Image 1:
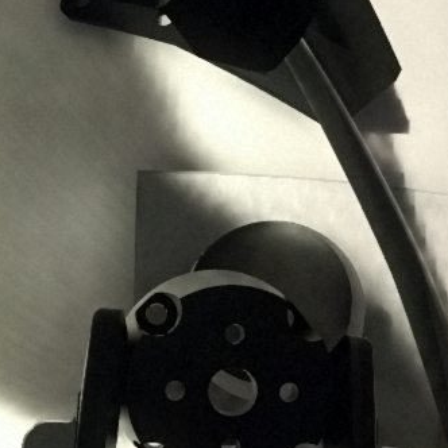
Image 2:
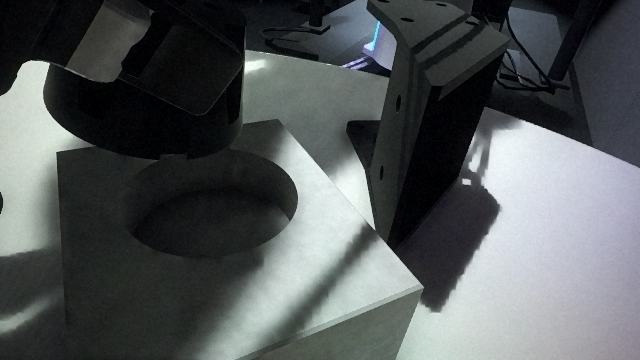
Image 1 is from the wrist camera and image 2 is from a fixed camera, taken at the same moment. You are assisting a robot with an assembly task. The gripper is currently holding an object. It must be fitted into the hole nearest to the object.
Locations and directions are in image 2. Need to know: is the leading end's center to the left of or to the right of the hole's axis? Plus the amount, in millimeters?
Left, 17.1 mm
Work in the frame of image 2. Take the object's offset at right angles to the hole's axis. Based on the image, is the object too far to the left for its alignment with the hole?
Yes
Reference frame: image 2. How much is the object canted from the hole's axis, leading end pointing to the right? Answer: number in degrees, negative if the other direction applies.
-13
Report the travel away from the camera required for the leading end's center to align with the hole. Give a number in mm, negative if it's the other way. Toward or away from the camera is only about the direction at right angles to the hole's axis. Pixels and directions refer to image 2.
-15.4
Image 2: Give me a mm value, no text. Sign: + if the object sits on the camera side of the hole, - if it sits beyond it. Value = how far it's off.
-15.4
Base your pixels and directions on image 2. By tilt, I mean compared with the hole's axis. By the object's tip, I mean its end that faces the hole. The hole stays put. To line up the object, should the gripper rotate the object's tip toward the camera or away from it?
Rotate the tip 5° toward the camera.
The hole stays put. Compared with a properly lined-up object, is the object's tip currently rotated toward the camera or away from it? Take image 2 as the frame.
The tip is rotated 5° away from the camera.
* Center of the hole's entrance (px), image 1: (274, 314)
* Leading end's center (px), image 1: (216, 377)
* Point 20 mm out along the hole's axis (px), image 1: (278, 325)
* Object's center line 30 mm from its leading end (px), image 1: (229, 388)
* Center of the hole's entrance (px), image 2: (212, 194)
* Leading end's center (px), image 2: (152, 103)
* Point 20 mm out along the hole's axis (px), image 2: (210, 148)
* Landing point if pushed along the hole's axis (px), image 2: (163, 174)
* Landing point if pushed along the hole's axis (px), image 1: (219, 351)
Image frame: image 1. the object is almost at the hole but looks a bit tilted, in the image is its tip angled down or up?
its tip is angled down.
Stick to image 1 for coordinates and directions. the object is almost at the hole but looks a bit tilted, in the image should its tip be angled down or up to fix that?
its tip should be angled up.
